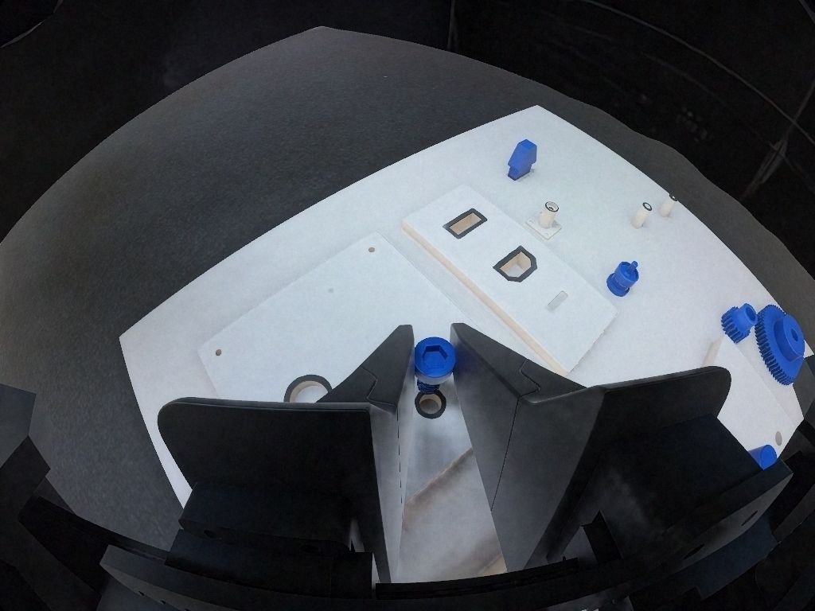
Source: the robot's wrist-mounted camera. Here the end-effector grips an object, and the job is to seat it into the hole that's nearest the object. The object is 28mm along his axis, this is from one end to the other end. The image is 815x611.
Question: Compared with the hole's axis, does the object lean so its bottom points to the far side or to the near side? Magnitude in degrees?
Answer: Far side, 1°
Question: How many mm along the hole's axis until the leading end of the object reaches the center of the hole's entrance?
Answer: Unclear from nearly end-on: about 7 to 22 mm. A side view would help.
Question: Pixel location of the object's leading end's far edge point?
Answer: (431, 373)
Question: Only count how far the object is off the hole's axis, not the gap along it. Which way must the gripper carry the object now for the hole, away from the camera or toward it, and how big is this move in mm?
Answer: Toward the camera, 3.1 mm.
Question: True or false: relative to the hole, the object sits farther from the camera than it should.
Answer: True
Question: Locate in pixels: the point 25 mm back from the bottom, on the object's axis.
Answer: (433, 360)
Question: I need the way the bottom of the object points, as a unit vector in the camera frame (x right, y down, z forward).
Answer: [0.00, 0.49, 0.87]
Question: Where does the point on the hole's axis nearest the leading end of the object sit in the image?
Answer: (433, 393)
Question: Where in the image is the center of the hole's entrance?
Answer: (430, 403)
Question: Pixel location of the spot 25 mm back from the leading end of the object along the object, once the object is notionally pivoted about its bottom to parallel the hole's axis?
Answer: (433, 359)
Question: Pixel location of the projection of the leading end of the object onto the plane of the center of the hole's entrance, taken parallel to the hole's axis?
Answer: (425, 394)
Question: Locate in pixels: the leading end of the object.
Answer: (428, 383)
